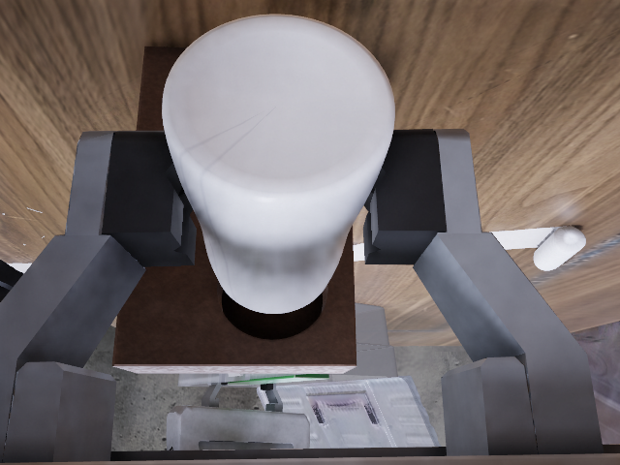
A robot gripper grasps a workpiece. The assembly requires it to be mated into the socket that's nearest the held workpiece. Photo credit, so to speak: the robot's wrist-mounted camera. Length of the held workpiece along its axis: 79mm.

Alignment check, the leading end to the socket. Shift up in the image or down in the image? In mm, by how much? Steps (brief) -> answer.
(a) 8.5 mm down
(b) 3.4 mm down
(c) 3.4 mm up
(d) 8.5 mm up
Leading end at [274, 261], socket at [272, 288]
Gap along the axis ≈ 17.7 mm
Pushed straight in, it lands at [273, 276]
Its miss has a component of 11.3 px up in the image
Scale that way ≈ 3.32 px/mm
Offset = 11.3 / 3.32 = 3.4 mm
=> b

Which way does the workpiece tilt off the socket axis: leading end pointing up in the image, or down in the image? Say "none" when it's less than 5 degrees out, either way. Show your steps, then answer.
Leading end at [274, 261]
50 mm back along its center line: [276, 187]
If it were straight, that would be at [277, 190]
The difference has a component of 3.3 px up in the image
At about 5.15 px/mm, that's 3.3 / 5.15 = 0.6 mm
Its tail end leans asin(0.6 / 50) = 1° that way, so its leading end points down in the image
=> none

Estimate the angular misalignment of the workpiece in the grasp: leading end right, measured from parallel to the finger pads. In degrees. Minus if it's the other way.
-3

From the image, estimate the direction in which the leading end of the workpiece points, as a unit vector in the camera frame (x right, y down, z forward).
[-0.07, 0.32, 0.95]

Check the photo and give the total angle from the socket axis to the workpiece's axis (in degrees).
1 degree
